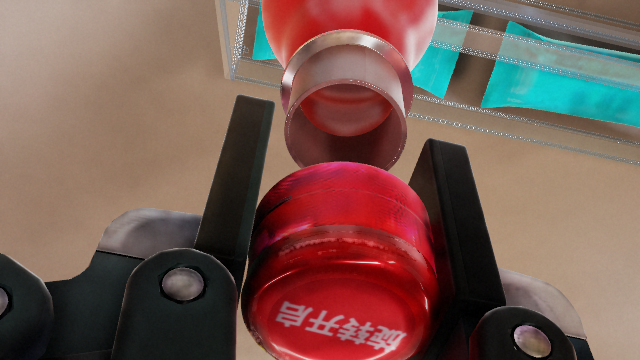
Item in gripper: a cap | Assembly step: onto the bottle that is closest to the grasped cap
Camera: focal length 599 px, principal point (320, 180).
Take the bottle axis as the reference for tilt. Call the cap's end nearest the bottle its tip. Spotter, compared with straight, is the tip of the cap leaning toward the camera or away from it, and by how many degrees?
Toward the camera, 5°

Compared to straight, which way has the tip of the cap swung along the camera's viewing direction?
Toward the camera

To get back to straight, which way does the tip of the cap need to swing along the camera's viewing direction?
Away from the camera

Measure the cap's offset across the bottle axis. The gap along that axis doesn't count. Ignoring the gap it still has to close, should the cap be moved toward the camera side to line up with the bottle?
Yes

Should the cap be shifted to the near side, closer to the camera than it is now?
Yes

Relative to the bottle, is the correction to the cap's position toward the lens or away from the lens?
Toward the lens
